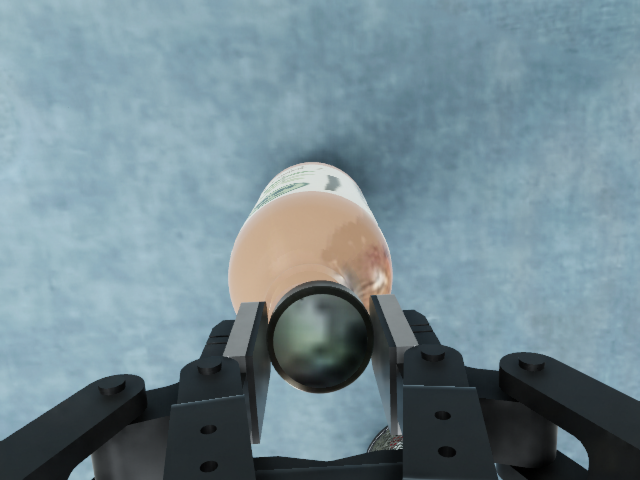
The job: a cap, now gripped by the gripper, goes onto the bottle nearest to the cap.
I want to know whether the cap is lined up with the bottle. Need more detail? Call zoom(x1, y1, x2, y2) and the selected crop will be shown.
zoom(200, 250, 380, 430)
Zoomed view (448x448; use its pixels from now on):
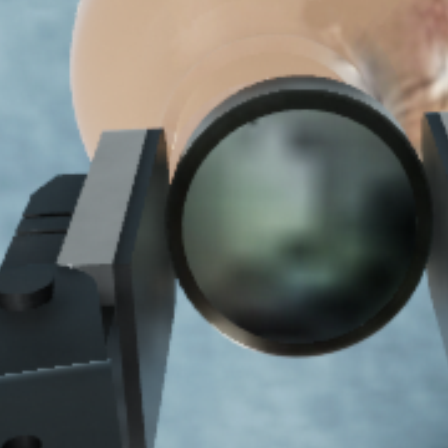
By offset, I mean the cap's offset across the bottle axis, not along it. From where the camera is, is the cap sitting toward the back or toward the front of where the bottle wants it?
front
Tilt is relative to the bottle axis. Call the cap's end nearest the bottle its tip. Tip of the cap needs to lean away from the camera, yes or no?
No
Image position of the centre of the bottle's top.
(272, 178)
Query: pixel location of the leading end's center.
(298, 198)
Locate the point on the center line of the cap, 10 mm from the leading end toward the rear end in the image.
(297, 216)
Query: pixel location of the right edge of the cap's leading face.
(424, 199)
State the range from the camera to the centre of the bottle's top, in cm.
17.5 cm
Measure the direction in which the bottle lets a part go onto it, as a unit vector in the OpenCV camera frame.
[-0.01, -0.23, 0.97]
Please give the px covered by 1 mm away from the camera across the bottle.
7.5
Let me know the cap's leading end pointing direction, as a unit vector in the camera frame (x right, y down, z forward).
[0.01, -0.04, 1.00]
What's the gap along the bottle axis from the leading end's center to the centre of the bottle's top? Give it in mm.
8.0 mm
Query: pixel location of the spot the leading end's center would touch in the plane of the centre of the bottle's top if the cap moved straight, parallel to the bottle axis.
(297, 173)
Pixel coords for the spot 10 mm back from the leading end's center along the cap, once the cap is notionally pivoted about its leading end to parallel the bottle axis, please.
(298, 232)
